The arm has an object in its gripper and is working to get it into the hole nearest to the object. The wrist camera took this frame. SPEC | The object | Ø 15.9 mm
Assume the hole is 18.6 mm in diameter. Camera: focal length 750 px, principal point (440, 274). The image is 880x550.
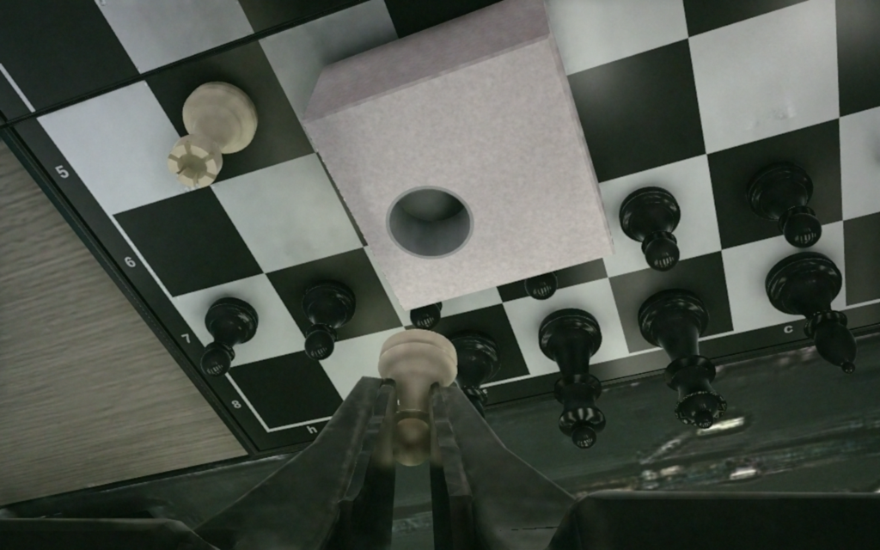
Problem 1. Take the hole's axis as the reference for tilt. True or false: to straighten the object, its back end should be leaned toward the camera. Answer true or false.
true

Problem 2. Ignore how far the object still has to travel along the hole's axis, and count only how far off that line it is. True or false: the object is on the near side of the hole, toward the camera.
False

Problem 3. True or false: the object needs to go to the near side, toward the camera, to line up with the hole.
True

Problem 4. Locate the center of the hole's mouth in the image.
(429, 223)

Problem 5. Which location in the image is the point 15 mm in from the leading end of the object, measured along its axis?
(413, 415)

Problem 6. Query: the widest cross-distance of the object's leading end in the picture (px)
76

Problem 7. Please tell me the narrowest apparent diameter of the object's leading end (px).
45

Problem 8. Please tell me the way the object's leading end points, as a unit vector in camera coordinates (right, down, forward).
[0.05, -0.74, 0.67]

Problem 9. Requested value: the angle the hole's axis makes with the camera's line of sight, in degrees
34.2

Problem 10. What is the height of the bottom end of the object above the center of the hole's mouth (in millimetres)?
31.9

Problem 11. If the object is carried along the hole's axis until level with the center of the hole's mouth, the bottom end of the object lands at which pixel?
(426, 258)

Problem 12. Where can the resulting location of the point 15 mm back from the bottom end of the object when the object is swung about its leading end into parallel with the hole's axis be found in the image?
(413, 407)
